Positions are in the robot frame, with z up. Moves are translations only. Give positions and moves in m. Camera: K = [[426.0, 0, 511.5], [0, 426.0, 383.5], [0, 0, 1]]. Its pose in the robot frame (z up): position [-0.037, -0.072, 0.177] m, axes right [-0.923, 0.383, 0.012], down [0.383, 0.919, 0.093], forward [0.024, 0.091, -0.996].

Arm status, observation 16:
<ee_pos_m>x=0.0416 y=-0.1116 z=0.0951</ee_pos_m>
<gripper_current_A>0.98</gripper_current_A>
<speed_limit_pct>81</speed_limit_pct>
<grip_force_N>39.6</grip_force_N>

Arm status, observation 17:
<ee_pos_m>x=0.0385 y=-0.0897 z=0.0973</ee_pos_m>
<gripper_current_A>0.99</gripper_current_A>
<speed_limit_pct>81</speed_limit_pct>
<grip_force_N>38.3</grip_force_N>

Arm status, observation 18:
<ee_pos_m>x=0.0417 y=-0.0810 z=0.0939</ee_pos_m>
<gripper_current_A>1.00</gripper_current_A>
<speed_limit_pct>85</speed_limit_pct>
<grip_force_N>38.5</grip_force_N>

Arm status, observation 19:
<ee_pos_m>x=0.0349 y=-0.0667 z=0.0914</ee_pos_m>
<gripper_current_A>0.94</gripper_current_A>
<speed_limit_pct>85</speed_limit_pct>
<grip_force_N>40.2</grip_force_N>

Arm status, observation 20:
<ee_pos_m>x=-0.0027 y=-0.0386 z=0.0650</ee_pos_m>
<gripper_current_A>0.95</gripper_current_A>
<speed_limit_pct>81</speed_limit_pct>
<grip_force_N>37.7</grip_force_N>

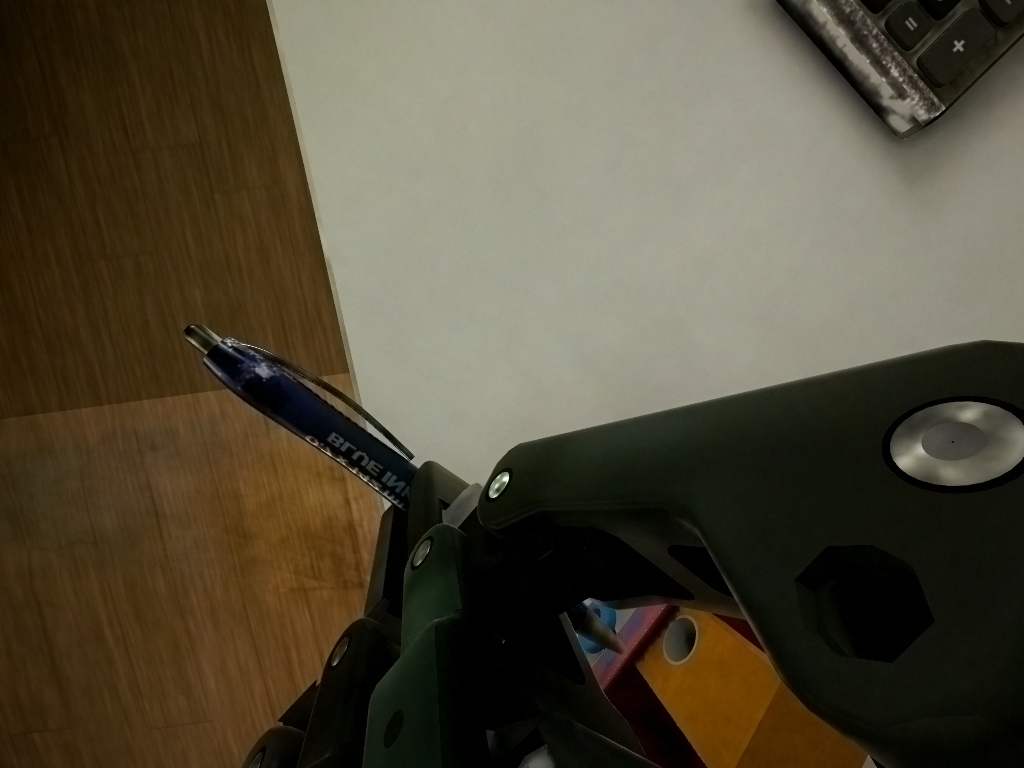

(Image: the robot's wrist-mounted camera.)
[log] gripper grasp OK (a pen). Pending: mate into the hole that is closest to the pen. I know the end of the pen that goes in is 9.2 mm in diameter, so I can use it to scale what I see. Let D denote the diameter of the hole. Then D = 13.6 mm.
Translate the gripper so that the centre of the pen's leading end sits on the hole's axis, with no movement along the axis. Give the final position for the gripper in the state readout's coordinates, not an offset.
x=-0.0103 y=-0.0433 z=0.0551
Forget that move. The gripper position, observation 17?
x=0.0385 y=-0.0897 z=0.0973
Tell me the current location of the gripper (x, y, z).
x=-0.0027 y=-0.0386 z=0.0650
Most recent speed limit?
81%
